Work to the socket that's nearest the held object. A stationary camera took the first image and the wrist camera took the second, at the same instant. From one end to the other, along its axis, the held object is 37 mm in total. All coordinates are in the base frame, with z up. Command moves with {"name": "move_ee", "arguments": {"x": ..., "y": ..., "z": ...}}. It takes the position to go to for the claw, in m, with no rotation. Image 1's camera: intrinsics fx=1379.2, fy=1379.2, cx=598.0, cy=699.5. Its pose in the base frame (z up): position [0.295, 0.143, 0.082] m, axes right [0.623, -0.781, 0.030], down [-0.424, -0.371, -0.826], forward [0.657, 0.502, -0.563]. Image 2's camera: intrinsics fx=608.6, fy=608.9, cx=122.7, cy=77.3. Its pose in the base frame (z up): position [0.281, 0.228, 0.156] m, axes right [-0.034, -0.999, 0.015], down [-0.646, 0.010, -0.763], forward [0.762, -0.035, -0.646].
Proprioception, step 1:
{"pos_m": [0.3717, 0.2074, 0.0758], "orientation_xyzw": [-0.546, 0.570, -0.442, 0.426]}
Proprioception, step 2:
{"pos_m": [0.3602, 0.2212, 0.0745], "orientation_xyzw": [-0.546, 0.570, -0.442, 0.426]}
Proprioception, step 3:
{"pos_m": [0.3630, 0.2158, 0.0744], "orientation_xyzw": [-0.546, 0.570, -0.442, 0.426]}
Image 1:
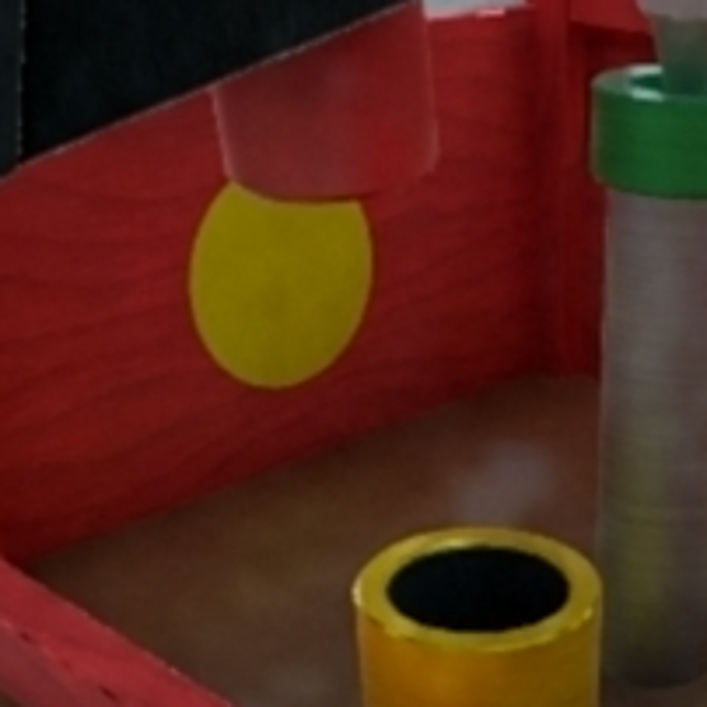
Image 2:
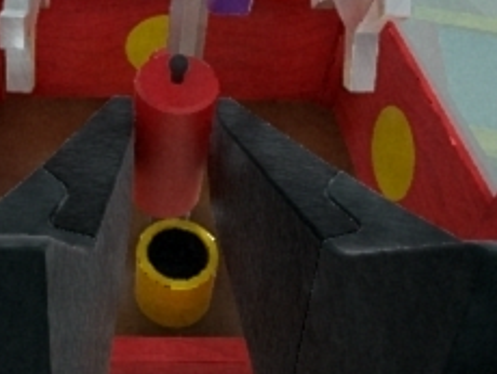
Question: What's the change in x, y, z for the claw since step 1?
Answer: [-0.0087, 0.0084, -0.0014]

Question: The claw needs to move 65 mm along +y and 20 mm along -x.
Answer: {"name": "move_ee", "arguments": {"x": 0.3430, "y": 0.2808, "z": 0.0744}}

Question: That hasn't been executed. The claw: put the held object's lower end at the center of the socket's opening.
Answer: {"name": "move_ee", "arguments": {"x": 0.3701, "y": 0.2101, "z": 0.0421}}
